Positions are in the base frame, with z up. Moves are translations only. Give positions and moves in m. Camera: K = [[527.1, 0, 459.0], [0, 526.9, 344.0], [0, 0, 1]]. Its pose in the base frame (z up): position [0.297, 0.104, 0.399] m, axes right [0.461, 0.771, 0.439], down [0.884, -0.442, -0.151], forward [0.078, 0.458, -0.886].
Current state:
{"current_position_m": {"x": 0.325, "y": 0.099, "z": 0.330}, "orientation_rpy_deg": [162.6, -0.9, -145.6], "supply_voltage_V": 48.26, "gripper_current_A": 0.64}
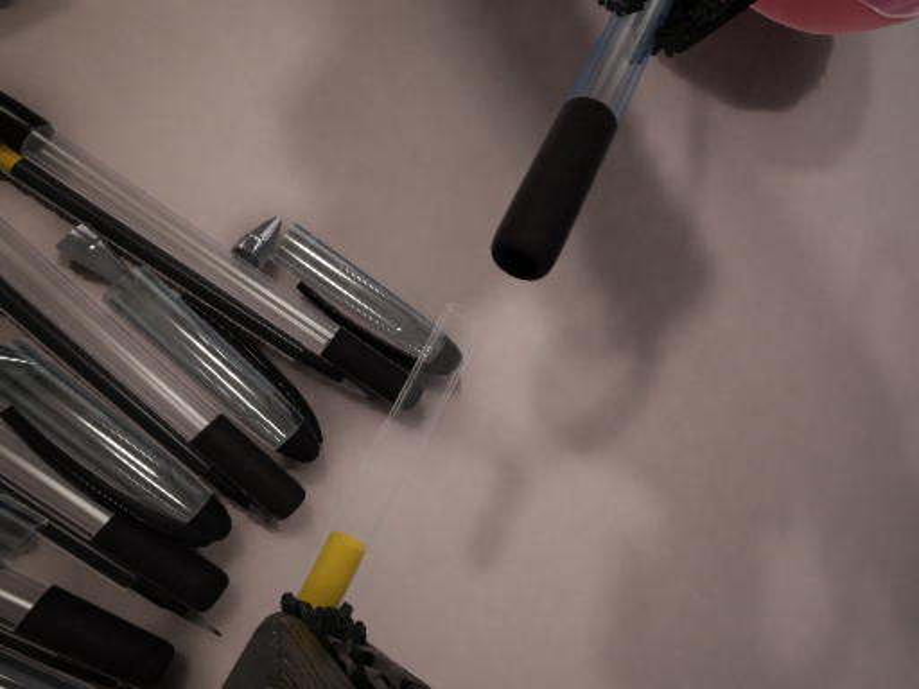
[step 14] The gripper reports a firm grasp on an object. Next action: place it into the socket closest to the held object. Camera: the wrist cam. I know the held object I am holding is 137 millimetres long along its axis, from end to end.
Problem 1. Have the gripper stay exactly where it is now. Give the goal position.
{"x": 0.325, "y": 0.099, "z": 0.330}
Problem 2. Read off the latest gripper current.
0.64 A
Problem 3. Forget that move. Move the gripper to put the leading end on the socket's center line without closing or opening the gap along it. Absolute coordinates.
{"x": 0.328, "y": 0.101, "z": 0.329}
